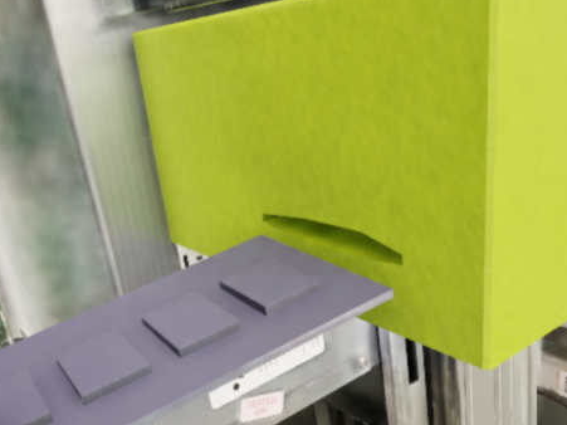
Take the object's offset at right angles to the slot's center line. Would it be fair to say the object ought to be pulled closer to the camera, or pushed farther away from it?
pushed

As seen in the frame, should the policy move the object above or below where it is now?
Above

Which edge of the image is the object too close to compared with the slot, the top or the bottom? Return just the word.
bottom

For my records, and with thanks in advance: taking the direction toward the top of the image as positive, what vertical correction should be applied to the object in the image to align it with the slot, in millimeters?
+3.5 mm

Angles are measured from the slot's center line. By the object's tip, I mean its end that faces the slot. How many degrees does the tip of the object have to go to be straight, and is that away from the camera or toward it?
6°, away from the camera

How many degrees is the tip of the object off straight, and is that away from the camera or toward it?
6°, toward the camera
